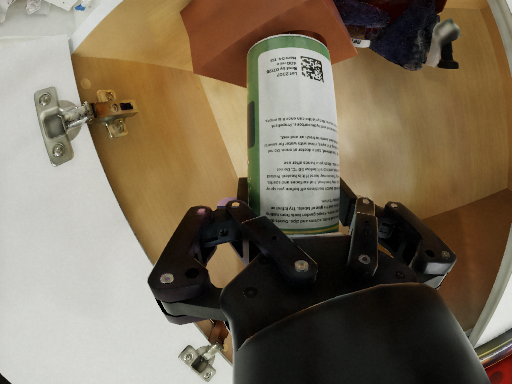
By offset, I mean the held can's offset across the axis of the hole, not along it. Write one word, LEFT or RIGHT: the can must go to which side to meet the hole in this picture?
RIGHT
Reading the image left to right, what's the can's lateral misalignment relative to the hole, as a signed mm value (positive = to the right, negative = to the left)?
-2 mm
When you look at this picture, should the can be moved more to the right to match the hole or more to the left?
right
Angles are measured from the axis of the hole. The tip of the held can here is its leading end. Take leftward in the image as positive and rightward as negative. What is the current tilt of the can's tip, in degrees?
-11°
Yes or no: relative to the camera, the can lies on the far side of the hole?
No
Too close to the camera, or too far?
Too close.
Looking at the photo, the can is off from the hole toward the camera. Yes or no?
Yes
